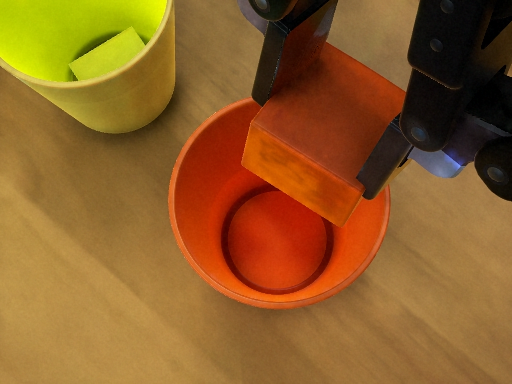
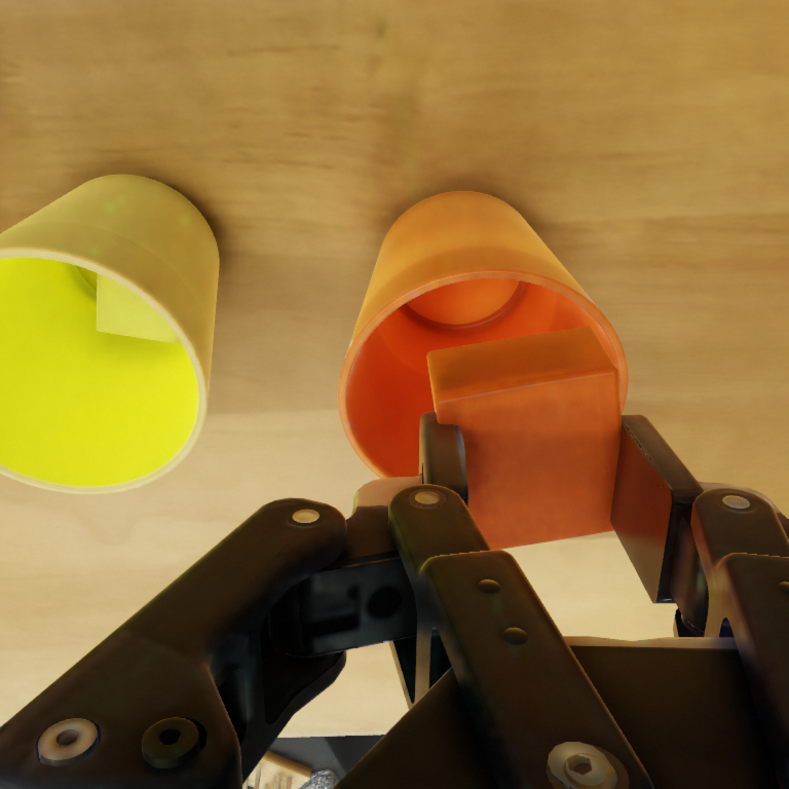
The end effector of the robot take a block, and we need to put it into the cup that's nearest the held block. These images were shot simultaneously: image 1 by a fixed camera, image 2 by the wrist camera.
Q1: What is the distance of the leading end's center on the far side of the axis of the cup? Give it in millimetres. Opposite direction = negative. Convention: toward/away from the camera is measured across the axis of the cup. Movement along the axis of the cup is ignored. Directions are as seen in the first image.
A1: +9.0

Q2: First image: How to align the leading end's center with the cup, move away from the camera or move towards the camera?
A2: towards

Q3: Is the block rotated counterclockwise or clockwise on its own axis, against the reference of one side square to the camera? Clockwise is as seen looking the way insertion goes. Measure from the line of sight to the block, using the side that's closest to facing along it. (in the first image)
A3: clockwise

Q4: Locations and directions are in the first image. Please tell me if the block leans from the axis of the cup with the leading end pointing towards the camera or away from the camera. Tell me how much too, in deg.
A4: towards, 11°

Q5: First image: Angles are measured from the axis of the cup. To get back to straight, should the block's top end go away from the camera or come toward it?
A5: Toward

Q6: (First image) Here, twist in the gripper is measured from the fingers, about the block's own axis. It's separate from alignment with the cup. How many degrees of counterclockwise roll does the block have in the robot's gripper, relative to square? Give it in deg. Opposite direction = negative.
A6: +10

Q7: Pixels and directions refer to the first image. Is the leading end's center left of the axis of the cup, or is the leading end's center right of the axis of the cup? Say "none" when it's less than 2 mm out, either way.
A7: right

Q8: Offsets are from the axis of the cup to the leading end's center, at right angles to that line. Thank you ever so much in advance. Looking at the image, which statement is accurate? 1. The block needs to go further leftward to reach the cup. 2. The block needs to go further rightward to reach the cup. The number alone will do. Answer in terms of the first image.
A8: 1
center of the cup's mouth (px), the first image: [279, 196]
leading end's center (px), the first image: [320, 155]
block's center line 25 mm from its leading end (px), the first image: [338, 115]
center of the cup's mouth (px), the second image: [482, 401]
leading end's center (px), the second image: [516, 410]
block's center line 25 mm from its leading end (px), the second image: [533, 459]
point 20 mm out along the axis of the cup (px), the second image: [490, 447]
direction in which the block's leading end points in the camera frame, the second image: [0.00, -0.38, 0.93]
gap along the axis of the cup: 24.1 mm
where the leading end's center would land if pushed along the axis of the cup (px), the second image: [503, 356]
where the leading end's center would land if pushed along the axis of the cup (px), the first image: [315, 176]

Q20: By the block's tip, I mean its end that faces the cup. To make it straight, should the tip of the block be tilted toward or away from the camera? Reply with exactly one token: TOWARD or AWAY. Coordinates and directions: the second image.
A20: TOWARD

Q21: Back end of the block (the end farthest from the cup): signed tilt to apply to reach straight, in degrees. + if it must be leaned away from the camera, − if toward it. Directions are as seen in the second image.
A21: 12°

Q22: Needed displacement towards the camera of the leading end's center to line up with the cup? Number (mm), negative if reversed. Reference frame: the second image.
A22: -12.6

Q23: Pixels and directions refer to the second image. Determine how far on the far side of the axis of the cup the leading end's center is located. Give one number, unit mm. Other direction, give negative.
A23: -12.6
